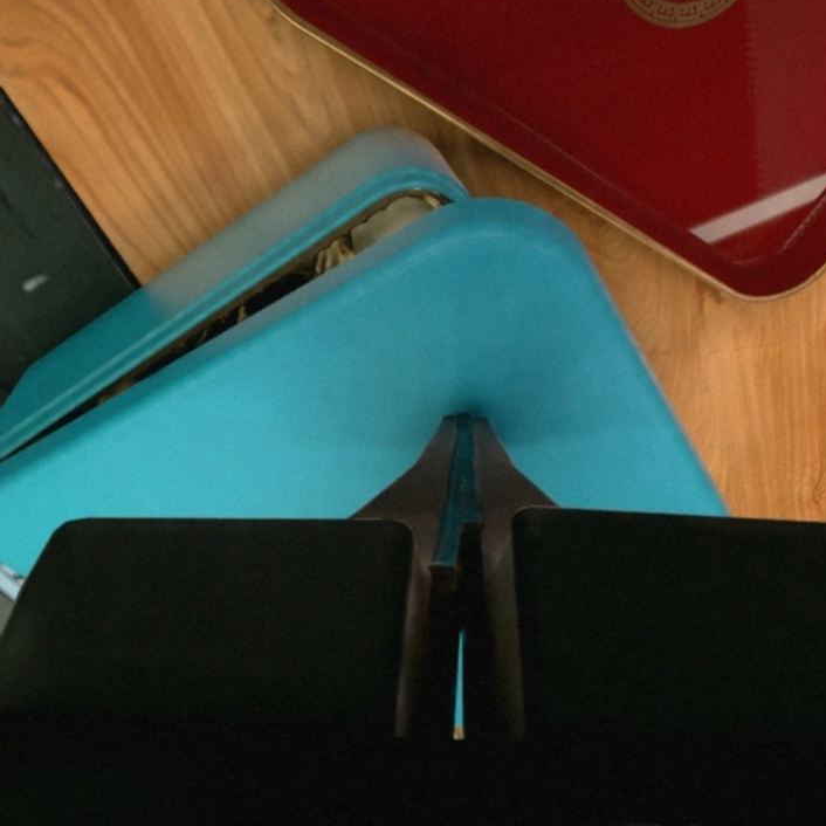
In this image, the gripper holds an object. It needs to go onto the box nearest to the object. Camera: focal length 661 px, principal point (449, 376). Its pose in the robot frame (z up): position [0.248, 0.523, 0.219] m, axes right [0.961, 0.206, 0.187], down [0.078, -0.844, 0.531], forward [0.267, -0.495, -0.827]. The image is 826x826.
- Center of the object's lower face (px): (405, 553)
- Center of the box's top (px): (356, 520)
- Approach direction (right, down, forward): [-0.19, -0.53, 0.83]
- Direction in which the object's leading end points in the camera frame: [0.00, -0.64, 0.76]
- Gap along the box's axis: 0.0253 m
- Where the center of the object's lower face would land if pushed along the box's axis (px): (396, 498)
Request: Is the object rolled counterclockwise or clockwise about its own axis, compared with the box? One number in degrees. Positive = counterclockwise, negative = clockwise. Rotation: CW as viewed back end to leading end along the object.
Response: 1
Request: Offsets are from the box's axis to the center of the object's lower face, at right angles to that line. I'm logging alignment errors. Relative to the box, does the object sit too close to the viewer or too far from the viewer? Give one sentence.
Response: It sits too close to the viewer.
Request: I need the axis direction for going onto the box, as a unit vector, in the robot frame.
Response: [0.00, 0.00, -1.00]
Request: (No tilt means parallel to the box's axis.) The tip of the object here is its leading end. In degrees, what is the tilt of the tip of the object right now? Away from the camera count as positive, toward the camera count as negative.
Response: -7°
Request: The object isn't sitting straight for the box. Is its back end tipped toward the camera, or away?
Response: Away
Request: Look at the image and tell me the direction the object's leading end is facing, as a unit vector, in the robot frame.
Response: [0.15, 0.17, -0.97]
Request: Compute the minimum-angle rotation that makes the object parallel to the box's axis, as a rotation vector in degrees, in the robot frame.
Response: [-10, 9, 0]
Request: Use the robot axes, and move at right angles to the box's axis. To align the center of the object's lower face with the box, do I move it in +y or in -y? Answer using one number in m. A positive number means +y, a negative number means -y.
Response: -0.0108
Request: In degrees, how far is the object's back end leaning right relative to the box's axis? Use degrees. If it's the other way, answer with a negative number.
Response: -11
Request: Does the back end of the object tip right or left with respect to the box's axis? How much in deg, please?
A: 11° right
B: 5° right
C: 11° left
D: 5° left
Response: C
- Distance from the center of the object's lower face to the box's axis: 0.0164 m
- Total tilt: 13°
